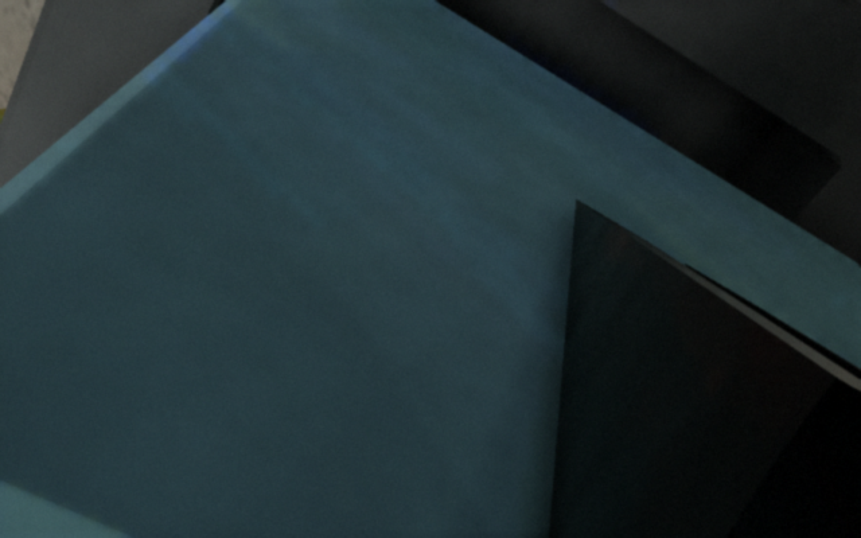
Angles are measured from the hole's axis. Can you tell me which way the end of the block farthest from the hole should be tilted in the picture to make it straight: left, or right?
Right
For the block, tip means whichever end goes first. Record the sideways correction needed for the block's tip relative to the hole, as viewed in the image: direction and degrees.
Left, 6°
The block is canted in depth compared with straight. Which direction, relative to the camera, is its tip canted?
Away from the camera
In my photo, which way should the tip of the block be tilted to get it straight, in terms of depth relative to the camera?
Toward the camera
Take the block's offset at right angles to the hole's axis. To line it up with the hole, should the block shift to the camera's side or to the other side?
the camera's side
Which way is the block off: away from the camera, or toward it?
away
